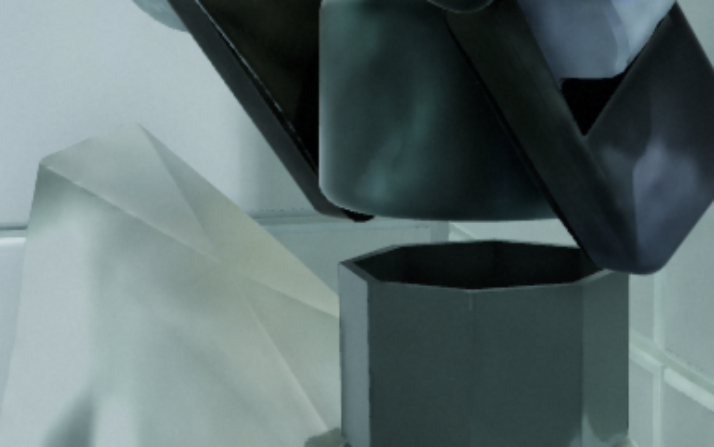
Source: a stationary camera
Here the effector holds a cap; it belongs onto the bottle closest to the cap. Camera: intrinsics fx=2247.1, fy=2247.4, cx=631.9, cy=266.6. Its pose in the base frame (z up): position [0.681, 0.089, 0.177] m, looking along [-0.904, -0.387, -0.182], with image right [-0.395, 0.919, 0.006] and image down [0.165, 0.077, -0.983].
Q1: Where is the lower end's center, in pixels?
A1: [487, 201]

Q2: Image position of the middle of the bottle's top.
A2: [482, 262]

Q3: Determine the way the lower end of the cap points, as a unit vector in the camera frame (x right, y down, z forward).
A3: [-0.02, 0.99, 0.17]

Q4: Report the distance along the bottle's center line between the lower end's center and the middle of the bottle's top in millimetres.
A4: 6.6 mm

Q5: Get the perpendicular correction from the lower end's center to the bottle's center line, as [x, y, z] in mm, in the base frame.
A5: [1.5, 0.1, 0.0]

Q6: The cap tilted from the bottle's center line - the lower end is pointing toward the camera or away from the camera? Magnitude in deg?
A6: 0.8° toward

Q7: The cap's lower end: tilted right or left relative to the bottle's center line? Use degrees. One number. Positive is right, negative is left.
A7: -0.6

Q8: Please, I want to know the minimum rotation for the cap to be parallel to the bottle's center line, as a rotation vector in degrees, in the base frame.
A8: [0, 1, 0]

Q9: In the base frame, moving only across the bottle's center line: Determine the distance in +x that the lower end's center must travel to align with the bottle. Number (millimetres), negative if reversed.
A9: +1.5

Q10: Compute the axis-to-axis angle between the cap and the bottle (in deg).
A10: 1.0

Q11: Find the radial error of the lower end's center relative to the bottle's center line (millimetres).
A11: 1.5
